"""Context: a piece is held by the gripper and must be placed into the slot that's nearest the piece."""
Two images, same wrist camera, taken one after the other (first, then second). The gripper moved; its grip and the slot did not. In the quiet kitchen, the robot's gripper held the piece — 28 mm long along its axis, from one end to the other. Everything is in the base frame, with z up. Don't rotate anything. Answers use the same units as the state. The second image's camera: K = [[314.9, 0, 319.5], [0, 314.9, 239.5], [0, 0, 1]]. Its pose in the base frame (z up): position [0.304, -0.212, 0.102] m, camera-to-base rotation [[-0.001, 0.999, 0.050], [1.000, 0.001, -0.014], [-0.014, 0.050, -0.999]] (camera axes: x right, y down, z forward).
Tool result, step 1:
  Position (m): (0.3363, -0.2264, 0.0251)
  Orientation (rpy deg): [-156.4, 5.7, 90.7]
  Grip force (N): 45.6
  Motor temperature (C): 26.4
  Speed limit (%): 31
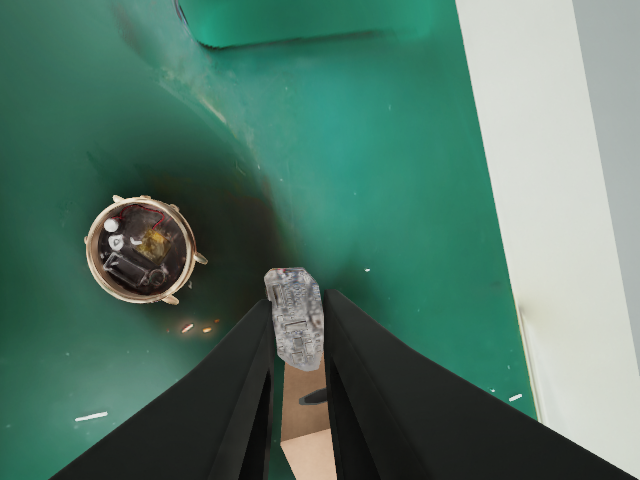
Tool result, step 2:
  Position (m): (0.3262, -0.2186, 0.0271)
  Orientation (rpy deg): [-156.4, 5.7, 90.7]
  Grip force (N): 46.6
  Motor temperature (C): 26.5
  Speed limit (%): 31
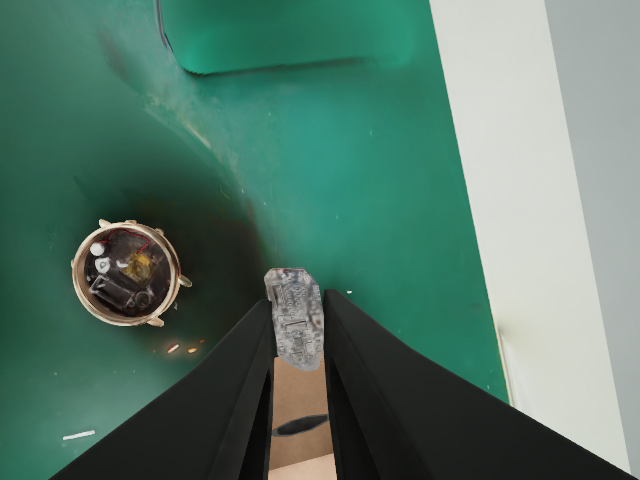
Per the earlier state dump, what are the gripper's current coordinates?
(0.3262, -0.2186, 0.0271)
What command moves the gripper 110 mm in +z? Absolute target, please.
(0.3262, -0.2186, 0.1371)
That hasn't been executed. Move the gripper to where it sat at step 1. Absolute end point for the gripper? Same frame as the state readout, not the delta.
(0.3363, -0.2264, 0.0251)
